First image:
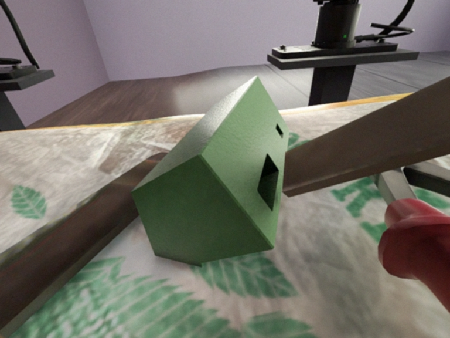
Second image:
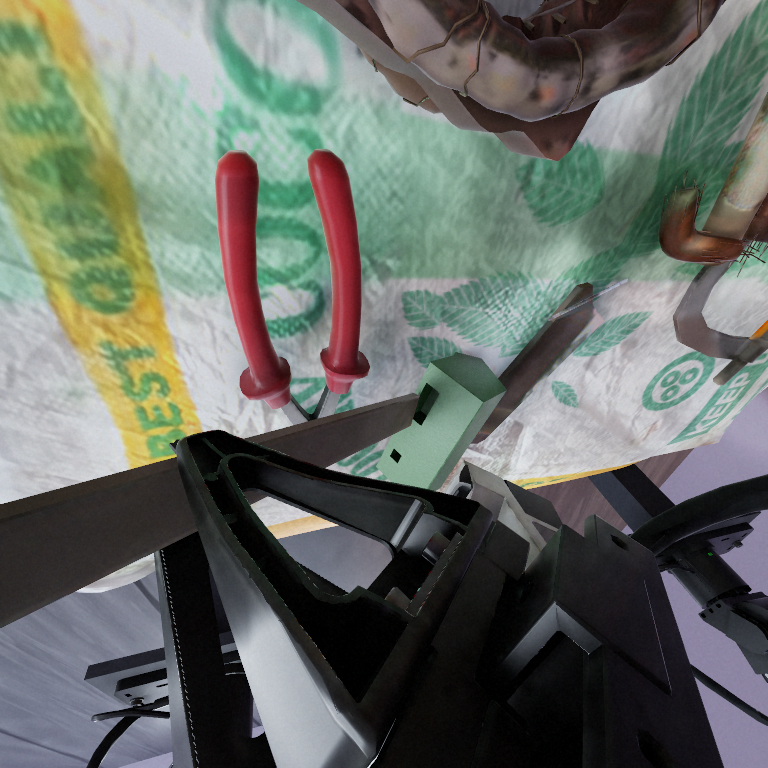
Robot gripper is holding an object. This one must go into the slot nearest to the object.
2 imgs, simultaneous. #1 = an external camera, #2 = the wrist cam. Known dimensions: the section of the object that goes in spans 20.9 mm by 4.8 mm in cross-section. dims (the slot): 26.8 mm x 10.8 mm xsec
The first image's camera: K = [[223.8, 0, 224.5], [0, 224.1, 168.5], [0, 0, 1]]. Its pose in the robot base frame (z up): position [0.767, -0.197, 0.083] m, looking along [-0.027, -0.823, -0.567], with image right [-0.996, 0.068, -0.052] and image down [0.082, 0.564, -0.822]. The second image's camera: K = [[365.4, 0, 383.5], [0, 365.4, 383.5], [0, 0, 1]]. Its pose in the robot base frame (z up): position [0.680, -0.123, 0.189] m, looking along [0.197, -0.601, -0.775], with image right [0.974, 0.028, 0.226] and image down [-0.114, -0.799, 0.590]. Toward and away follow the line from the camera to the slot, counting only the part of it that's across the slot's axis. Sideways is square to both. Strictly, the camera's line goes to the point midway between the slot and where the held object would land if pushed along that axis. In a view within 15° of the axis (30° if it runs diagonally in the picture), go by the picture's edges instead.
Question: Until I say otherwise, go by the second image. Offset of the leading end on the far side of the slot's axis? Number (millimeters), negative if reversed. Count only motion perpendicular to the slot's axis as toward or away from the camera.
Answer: 5.7
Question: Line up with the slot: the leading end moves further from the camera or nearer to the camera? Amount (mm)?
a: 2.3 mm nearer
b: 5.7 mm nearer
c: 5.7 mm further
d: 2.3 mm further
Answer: b
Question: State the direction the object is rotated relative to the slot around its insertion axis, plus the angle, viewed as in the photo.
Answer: counterclockwise, 14.8°
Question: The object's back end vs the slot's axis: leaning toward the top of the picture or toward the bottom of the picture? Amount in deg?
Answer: up, 0.7 degrees
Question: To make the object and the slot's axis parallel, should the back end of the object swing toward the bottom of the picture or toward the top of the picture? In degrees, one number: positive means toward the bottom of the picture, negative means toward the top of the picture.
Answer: 0.7
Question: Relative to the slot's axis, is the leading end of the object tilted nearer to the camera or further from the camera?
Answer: further
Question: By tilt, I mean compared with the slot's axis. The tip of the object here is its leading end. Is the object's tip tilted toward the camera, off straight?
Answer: No.
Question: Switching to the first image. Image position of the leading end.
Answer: (285, 173)
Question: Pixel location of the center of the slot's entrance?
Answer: (269, 179)
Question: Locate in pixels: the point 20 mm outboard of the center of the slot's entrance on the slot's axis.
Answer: (319, 160)
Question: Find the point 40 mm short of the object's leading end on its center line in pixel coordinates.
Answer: (402, 129)
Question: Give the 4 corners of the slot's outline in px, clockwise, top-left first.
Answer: (267, 152), (279, 170), (272, 212), (256, 190)
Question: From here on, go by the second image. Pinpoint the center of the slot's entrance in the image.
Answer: (423, 404)
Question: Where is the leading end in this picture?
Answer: (412, 409)
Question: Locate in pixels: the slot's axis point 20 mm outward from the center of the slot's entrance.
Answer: (404, 412)
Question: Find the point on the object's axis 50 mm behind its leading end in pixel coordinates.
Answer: (370, 426)
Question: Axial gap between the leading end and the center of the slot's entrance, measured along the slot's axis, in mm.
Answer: 5.2 mm
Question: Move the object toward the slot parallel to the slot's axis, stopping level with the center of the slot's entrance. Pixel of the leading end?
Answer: (417, 407)
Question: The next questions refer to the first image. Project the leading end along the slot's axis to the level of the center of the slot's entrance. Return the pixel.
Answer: (274, 177)
